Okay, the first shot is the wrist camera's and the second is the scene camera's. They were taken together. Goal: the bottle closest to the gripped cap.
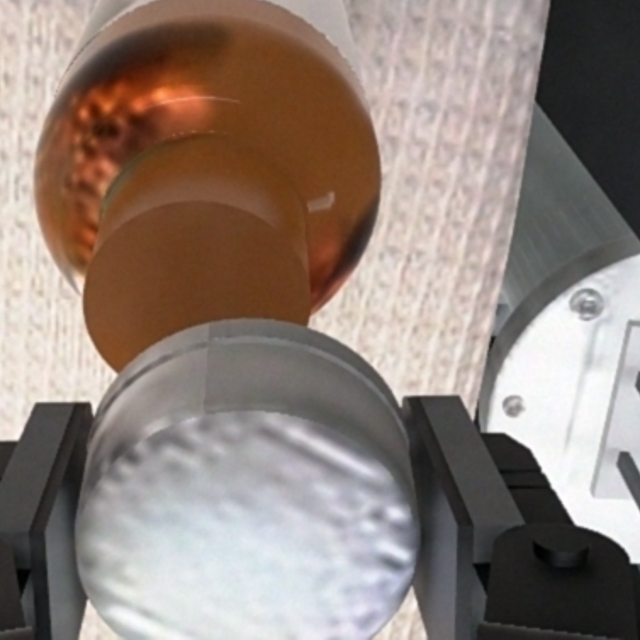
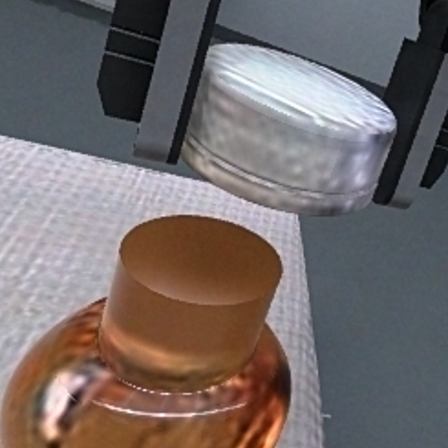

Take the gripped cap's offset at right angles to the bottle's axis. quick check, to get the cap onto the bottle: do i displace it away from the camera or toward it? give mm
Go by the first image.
toward the camera, 5.5 mm

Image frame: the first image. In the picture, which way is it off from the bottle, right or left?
right

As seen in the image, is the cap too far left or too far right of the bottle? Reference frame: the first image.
Too far right
